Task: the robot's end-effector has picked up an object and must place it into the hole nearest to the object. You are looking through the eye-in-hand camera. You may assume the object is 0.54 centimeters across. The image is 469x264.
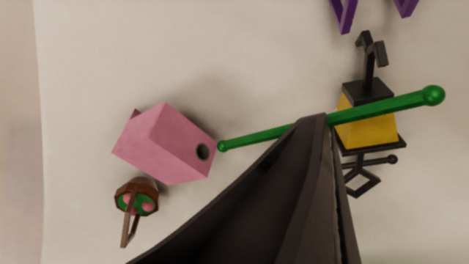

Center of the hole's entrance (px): (202, 152)
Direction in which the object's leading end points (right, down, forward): [-0.75, 0.21, 0.63]
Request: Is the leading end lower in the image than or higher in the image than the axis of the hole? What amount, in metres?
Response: Higher, 0.0002 m
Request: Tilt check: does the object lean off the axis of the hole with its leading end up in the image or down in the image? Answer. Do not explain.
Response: Up
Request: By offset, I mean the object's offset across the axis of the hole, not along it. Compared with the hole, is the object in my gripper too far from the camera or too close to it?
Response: It's too far from the camera.
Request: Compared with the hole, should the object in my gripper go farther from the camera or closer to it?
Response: It should go closer to the camera.
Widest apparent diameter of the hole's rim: 15 px
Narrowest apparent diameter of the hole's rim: 11 px
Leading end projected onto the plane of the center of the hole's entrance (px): (212, 148)
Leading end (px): (218, 147)
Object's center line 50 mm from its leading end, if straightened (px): (331, 115)
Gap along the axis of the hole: 0.0036 m
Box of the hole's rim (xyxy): [196, 144, 208, 159]
